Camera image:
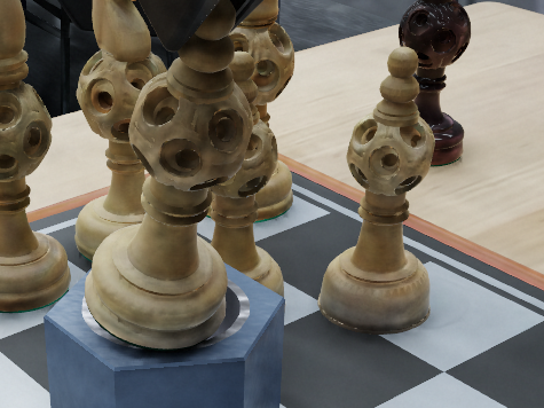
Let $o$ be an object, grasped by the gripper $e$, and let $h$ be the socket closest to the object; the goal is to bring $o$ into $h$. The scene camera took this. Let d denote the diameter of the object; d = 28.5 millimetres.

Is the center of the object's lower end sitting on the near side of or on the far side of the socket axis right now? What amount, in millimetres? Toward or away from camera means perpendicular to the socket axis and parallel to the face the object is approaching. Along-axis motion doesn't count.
6.6 mm to the near side

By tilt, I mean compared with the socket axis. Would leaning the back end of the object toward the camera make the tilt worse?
Yes

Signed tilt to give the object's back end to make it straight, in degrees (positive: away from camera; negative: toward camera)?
+13.4°

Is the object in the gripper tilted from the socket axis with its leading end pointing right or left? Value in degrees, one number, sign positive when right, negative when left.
-8.7

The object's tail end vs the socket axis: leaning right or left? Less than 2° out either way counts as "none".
right
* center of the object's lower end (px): [154, 300]
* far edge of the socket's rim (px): [164, 269]
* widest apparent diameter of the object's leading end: 143 px
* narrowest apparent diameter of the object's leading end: 97 px
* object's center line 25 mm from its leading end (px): [173, 203]
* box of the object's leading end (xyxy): [84, 252, 224, 352]
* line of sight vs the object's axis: 46.9°
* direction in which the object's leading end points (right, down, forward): [-0.14, 0.70, 0.70]
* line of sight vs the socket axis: 59.4°
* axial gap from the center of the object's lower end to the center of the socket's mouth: 5.1 mm
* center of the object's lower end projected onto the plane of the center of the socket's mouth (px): [155, 322]
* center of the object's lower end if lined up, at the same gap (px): [165, 284]
